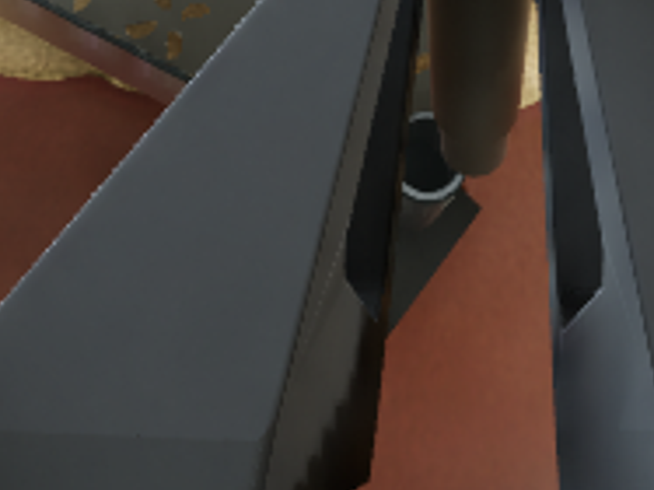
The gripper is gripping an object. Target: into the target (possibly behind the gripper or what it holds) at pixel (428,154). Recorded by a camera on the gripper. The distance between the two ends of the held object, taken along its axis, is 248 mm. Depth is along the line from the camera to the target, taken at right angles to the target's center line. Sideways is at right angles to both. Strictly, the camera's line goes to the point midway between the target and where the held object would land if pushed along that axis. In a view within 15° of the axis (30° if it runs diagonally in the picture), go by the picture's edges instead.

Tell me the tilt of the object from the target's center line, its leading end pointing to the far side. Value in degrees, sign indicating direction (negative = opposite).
-4.6
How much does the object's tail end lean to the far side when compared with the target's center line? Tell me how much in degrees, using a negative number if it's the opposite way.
4.6
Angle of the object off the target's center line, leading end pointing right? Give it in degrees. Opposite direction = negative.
11.6
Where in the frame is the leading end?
(474, 142)
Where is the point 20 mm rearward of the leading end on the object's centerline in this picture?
(476, 93)
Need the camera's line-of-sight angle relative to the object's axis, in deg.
24.1
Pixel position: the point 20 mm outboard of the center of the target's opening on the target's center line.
(440, 126)
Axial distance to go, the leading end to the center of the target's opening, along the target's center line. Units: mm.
Can't tell exactly from this far: roughly 5 to 25 mm. A closer look would settle it.
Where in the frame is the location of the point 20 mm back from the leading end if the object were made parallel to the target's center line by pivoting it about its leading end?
(492, 111)
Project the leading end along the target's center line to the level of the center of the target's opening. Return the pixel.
(463, 160)
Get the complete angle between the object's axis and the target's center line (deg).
12.5
